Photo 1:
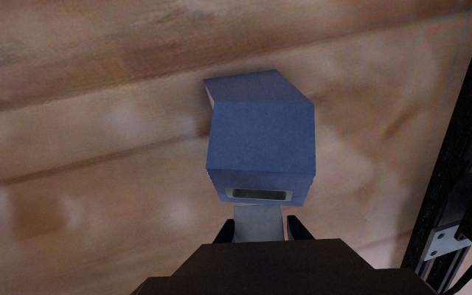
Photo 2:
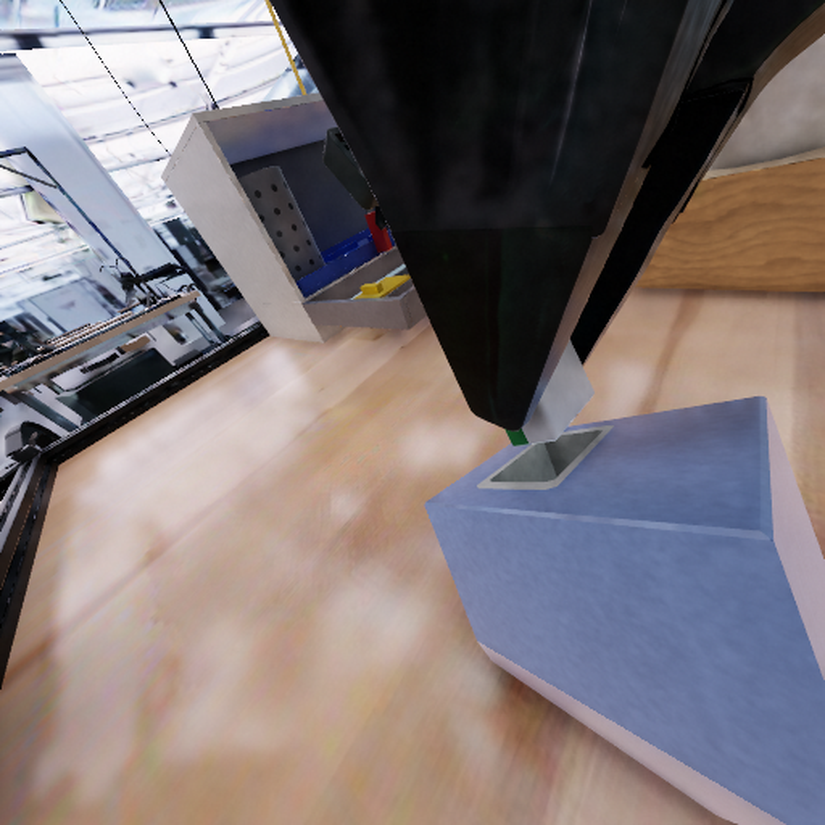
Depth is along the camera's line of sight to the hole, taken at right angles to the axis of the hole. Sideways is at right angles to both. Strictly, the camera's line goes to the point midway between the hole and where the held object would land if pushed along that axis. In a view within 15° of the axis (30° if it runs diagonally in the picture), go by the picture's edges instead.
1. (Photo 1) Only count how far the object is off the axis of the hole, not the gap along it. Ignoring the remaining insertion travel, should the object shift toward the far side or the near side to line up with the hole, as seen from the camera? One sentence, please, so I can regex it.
It should shift toward the far side.
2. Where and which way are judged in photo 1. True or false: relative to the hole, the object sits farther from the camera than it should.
False
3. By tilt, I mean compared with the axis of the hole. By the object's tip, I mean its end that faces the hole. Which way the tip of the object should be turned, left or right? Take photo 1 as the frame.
It should be turned to the right.
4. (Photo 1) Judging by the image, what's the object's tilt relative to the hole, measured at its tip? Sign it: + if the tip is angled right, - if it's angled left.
-7°
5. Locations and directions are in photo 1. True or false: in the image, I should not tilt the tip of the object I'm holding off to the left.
True
